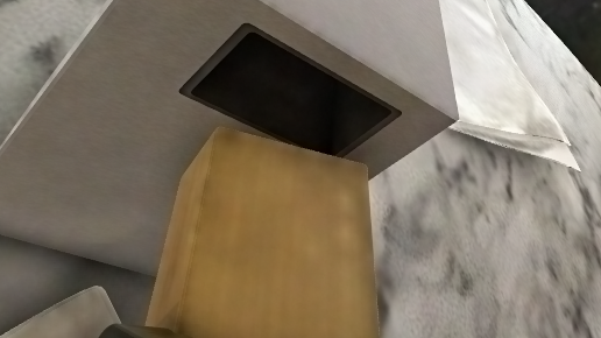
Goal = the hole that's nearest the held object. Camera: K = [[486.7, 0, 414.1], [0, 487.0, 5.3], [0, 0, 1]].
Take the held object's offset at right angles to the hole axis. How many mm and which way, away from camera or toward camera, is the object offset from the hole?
7.8 mm away from the camera.
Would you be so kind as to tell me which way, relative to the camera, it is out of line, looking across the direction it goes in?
Away from the camera
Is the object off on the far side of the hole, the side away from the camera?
Yes
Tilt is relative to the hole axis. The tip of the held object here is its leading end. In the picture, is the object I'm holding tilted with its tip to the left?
Yes
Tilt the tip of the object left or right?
Right
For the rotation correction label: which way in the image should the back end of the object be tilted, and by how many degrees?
Left, 5°
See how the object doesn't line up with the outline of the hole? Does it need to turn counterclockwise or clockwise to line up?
clockwise
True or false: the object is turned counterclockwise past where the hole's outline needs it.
True
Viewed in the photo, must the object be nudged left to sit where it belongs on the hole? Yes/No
No
